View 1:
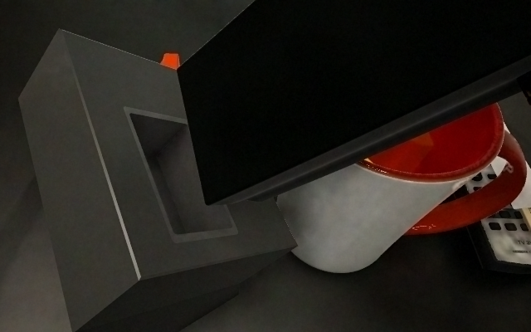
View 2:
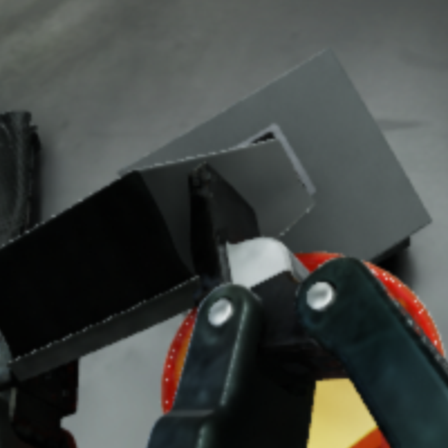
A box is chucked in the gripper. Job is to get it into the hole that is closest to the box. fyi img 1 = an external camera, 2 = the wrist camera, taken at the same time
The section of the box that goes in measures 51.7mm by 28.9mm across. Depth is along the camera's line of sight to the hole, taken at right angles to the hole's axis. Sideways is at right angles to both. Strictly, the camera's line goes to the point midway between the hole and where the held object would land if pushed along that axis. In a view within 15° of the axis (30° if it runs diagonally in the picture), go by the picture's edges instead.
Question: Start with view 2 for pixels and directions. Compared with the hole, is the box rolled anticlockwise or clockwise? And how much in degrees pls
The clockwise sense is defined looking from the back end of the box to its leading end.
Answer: 0°
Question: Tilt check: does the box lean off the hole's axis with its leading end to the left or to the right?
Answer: Right
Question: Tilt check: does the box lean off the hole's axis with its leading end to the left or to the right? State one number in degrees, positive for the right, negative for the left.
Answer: 14
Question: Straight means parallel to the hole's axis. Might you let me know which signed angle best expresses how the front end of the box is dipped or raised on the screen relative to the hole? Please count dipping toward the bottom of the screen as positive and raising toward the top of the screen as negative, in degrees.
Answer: -3°
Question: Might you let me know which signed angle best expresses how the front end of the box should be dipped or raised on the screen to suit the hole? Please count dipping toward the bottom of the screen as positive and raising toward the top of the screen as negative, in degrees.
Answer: +3°
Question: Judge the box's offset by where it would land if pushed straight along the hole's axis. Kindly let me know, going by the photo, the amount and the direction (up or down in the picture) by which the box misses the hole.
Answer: Down, 2 mm
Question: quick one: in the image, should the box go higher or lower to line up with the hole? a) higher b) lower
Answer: a
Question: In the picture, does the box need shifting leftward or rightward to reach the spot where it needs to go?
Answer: It needs shifting leftward.
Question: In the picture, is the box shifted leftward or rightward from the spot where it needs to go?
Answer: It's shifted rightward.
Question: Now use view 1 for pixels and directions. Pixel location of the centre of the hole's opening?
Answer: [182, 171]
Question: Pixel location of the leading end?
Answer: [218, 138]
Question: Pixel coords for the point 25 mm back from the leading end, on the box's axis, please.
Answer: [267, 108]
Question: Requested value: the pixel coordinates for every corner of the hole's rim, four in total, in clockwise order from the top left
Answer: [128, 112], [187, 124], [233, 228], [174, 234]
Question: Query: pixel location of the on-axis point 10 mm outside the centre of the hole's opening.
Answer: [197, 156]
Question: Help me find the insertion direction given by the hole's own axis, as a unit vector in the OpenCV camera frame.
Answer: [-0.69, 0.57, 0.46]
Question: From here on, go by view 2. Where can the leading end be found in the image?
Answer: [240, 202]
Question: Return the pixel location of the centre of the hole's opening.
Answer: [235, 193]
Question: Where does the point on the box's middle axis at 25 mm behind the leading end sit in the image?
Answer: [220, 212]
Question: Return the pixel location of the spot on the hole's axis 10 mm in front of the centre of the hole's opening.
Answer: [234, 195]
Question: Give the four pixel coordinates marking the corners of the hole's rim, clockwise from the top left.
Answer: [162, 193], [272, 129], [308, 191], [197, 255]
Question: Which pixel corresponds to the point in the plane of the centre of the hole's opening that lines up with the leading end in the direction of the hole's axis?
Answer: [241, 198]
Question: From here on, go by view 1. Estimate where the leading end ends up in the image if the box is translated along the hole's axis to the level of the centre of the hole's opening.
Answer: [186, 168]
